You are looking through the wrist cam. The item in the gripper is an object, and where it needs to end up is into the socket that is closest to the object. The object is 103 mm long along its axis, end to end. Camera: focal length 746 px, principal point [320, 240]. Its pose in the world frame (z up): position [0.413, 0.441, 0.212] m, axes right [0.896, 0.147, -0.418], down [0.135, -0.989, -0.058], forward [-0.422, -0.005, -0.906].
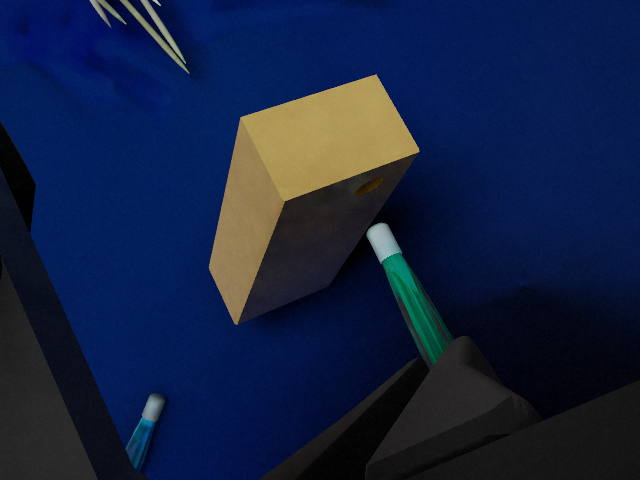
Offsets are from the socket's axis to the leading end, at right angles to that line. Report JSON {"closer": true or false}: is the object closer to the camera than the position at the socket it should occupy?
{"closer": false}
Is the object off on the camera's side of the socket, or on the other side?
the other side
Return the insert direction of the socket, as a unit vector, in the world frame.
[-0.62, 0.78, 0.00]
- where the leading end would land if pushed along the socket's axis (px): [362, 203]
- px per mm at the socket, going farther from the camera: 1.4
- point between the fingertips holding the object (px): [454, 371]
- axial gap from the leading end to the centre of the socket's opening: 5.9 mm
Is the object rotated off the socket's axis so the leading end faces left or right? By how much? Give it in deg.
right, 1°
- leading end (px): [374, 226]
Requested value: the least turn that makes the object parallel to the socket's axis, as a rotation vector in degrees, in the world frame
[2, 1, 1]
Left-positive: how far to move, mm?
-3.0 mm
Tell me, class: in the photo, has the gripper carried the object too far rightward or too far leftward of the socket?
It has carried it too far leftward.
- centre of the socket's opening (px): [369, 186]
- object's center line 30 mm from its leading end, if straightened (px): [439, 346]
